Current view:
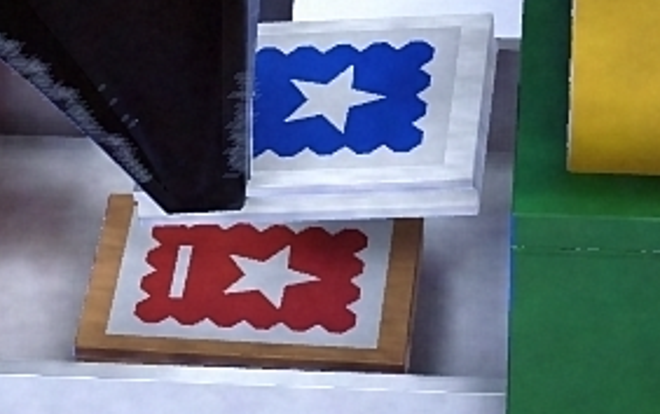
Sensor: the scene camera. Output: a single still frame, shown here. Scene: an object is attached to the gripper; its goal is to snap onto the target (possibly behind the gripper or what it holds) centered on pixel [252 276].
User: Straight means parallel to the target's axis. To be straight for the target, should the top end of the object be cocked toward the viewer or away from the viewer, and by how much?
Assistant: Away from the viewer, 3°
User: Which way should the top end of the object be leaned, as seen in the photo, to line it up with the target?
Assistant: Right
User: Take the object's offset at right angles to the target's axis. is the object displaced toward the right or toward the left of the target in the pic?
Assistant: toward the right
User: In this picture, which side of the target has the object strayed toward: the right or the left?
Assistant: It has strayed toward the right.
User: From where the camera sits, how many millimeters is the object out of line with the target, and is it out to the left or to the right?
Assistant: 9.3 mm, to the right
